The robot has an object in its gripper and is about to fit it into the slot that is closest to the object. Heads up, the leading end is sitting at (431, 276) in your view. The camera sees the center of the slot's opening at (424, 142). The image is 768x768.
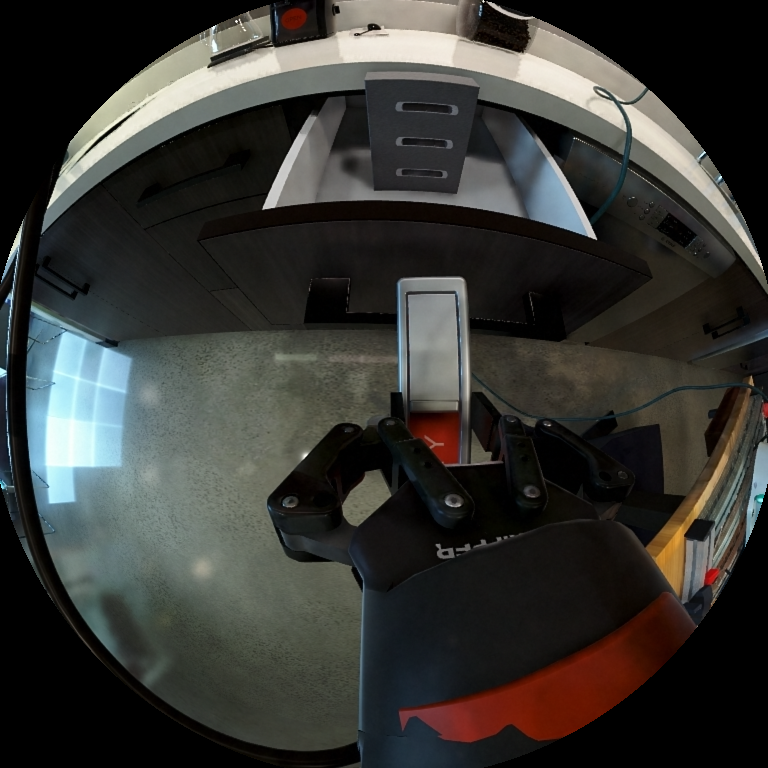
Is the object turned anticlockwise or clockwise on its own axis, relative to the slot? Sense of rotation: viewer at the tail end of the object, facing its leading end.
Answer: anticlockwise

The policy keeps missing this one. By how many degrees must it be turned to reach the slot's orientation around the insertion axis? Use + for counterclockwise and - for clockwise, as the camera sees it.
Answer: -7°

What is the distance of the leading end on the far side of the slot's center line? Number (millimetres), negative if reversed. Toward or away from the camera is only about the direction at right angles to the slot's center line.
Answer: -2

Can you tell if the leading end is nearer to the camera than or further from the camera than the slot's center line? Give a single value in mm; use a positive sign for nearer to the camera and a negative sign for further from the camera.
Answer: 2

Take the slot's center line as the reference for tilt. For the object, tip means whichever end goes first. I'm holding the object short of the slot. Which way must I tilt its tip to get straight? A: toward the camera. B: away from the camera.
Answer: B

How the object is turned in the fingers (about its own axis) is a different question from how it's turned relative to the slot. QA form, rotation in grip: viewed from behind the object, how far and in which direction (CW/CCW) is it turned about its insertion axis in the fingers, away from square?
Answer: 9° CCW

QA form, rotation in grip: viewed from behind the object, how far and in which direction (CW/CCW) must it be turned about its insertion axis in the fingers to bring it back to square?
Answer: 9° CW

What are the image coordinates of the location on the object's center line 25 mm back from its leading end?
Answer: (433, 311)

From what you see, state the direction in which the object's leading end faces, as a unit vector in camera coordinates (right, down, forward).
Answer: [-0.01, -1.00, 0.02]

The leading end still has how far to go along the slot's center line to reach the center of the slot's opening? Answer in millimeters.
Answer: Hard to tell from this far: probably 164 to 198 mm. A closer look would help.

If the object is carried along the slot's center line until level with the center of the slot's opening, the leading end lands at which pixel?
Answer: (417, 141)

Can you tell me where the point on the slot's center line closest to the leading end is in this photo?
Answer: (442, 277)
